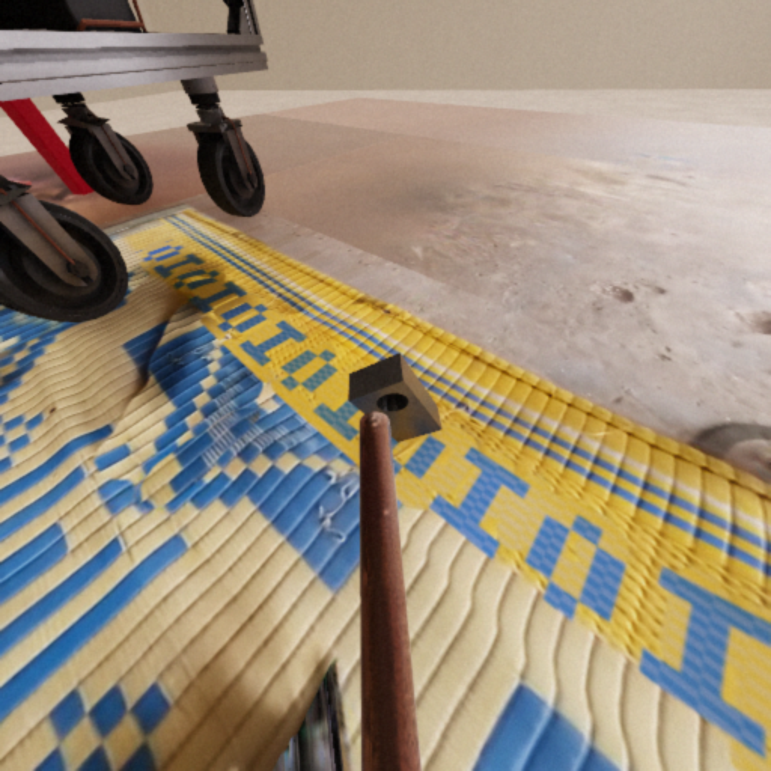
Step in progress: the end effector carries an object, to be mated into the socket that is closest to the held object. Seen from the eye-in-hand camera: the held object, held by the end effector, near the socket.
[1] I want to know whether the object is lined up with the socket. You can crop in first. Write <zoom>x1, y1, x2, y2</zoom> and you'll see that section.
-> <zoom>280, 340, 470, 530</zoom>
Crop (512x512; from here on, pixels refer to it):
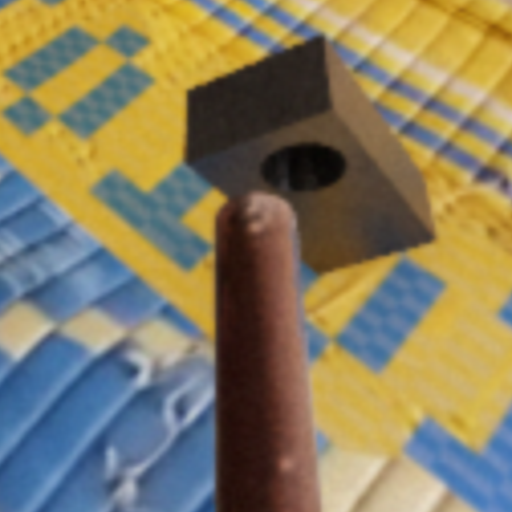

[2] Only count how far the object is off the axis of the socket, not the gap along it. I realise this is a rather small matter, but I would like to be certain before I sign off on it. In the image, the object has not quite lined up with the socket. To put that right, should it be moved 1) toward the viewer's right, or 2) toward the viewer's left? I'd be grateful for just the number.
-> 1

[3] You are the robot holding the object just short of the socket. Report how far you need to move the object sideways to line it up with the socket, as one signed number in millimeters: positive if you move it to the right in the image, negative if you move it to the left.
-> +14.7 mm

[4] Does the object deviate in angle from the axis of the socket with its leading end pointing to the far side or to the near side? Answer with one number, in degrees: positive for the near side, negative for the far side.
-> -2

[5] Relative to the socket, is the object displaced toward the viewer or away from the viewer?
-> Toward the viewer

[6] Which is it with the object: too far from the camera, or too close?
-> Too close to the camera, 10.4 mm.
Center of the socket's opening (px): (303, 169)
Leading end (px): (254, 214)
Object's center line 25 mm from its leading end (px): (258, 300)
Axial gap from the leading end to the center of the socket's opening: 20.5 mm
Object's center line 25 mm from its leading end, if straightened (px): (257, 302)
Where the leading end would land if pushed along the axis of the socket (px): (251, 151)
